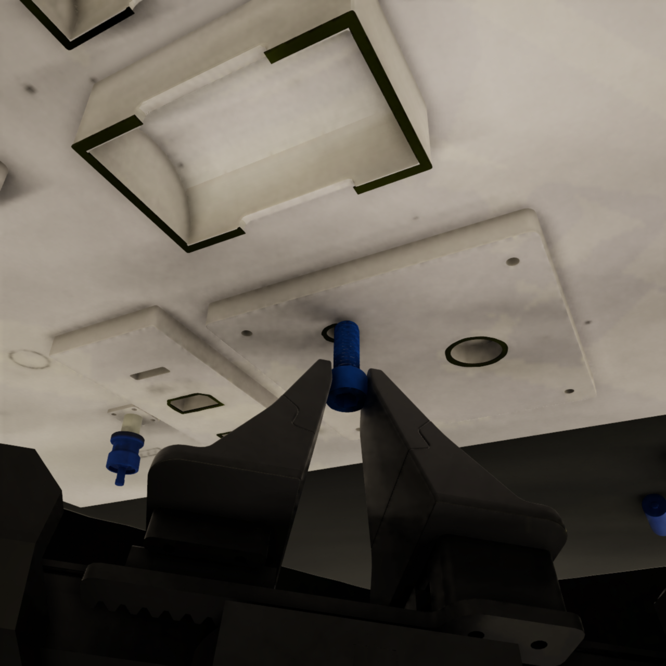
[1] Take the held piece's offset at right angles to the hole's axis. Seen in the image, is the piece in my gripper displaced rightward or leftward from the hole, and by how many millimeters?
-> Rightward, 2 mm

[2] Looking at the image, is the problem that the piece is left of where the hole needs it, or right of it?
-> It's right of it.

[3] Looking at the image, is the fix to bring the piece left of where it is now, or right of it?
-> The fix is to bring it left.

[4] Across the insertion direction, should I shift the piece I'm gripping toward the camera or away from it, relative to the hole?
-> I should shift it away from the camera.

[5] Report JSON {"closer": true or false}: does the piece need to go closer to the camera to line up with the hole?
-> {"closer": false}

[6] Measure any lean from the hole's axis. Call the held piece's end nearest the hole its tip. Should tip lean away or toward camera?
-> toward

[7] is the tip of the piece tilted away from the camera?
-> yes

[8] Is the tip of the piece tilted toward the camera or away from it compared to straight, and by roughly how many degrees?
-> Away from the camera, 11°
